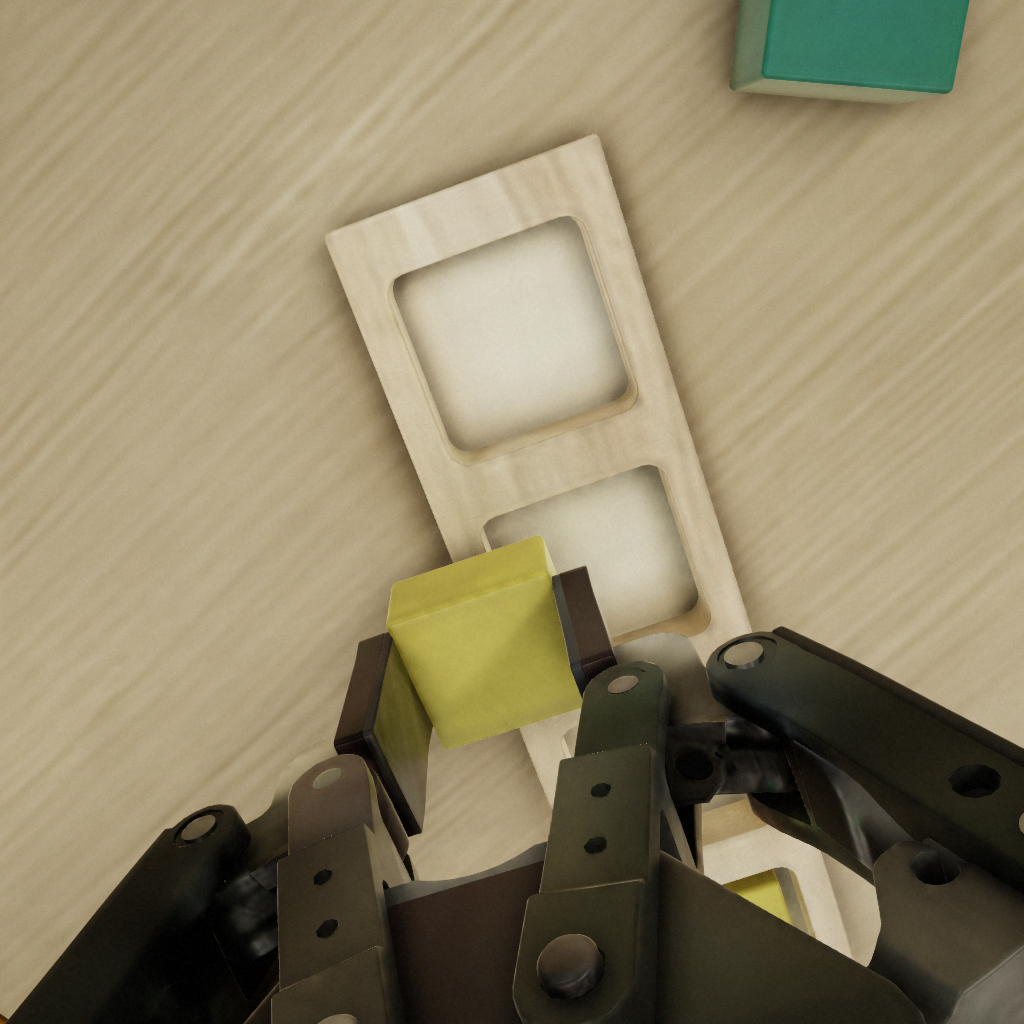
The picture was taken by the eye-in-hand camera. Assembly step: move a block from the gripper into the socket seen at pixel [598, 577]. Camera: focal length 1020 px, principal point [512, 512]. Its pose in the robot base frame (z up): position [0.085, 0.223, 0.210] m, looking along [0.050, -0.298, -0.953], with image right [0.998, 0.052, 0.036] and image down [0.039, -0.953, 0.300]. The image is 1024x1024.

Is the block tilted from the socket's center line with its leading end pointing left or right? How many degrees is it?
1 degree right

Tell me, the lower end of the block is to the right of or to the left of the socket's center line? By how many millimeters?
22.9 mm left

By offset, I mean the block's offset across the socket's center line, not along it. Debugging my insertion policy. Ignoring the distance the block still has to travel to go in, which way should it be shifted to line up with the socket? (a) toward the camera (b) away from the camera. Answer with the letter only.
a

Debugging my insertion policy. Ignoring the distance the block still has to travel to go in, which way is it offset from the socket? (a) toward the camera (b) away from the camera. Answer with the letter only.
b

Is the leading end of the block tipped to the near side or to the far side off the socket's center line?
near side

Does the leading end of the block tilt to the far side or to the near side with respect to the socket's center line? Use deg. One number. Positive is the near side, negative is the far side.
6

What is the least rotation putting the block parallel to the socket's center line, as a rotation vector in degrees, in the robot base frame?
[-6, 0, 0]

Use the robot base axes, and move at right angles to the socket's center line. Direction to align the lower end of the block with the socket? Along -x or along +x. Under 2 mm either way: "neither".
+x

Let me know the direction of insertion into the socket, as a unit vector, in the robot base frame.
[0.00, 0.00, -1.00]

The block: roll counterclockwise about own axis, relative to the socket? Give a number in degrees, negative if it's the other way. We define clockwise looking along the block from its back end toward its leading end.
0

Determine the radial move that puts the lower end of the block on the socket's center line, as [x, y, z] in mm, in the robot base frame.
[21.6, 8.5, 0.0]

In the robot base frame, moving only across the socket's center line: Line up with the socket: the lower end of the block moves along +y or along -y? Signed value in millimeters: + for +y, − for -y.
8.5

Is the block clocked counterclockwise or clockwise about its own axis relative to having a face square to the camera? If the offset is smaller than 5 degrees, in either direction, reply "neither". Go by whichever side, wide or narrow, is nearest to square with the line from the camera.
counterclockwise
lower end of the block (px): [492, 621]
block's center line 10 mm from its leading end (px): [493, 647]
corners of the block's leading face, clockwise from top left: [390, 582], [541, 531], [589, 658], [446, 704]
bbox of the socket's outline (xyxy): [475, 459, 715, 688]
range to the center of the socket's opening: 21.1 cm
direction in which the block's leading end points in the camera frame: [-0.04, -0.41, 0.91]
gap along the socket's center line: 4.9 mm
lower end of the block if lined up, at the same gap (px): [600, 586]
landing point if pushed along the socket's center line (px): [491, 611]
